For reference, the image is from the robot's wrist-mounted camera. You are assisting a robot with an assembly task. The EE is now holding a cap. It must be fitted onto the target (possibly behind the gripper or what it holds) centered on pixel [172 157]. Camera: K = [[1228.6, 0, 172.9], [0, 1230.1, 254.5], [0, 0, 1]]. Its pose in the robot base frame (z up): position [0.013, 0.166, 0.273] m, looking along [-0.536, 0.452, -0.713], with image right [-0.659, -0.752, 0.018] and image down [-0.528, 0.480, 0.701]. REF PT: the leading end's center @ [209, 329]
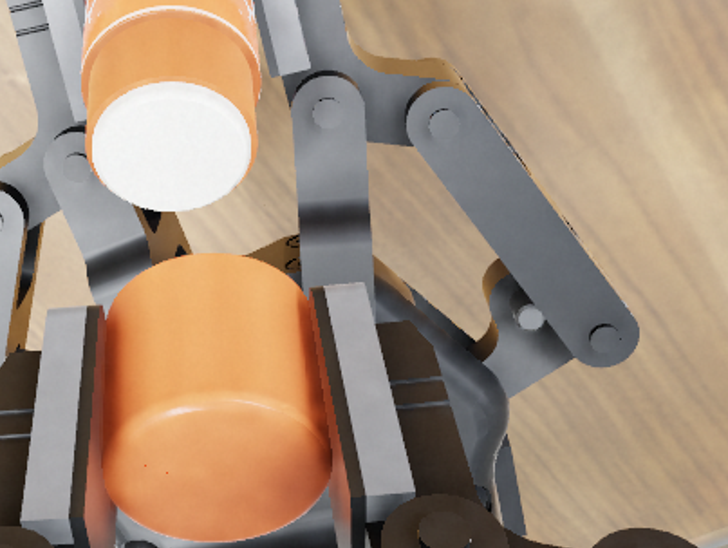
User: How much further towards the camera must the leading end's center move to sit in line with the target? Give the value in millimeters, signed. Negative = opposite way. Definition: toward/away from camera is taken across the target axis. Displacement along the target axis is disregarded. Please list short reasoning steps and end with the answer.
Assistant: Leading end at [209, 329], target at [172, 157]
Gap along the axis ≈ 26.1 mm
Pushed straight on, it lands at [202, 197]
Its miss has a component of 40.7 px away from the camera
Scale that way ≈ 5.23 px/mm
Offset = 40.7 / 5.23 = 7.8 mm
So: 7.8
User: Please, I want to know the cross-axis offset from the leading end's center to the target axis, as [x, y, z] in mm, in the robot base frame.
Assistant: [8.6, -1.7, 0.0]
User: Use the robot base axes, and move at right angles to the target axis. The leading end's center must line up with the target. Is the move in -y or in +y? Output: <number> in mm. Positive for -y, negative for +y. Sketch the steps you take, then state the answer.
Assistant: Move right ≈ -4.1 mm, along [-0.63, -0.78, 0.00]
Move away from the camera ≈ -7.8 mm, along [-0.78, 0.63, 0.00]
y: -4.1 × -0.78 + -7.8 × 0.63 = -1.7 mm
So: 1.7
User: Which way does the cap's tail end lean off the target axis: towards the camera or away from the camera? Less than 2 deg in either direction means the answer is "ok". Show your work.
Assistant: If it were straight, the cap would be seen about 48° from end-on
It's seen about 45° from end-on
Its tail end leans 48 - 45 = 3° towards the camera, so its leading end points away from the camera
So: Towards
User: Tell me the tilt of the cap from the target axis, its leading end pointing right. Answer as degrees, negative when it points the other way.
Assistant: 0
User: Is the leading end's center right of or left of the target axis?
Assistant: Right
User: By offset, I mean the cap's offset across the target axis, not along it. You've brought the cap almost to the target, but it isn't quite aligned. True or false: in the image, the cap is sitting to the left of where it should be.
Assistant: False
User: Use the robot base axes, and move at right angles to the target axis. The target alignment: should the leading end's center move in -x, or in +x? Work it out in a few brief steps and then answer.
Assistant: Move right ≈ -4.1 mm, along [-0.63, -0.78, 0.00]
Move away from the camera ≈ -7.8 mm, along [-0.78, 0.63, 0.00]
x: -4.1 × -0.63 + -7.8 × -0.78 = 8.7 mm
So: +x
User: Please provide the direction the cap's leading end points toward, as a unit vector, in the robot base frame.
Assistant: [-0.04, 0.03, -1.00]
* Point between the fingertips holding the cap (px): [212, 382]
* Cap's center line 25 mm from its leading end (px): [217, 482]
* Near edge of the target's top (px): [169, 93]
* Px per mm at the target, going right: 7.0
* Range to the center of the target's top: 17.6 cm
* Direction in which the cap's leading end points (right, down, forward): [-0.02, -0.66, 0.75]
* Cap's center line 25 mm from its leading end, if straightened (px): [217, 488]
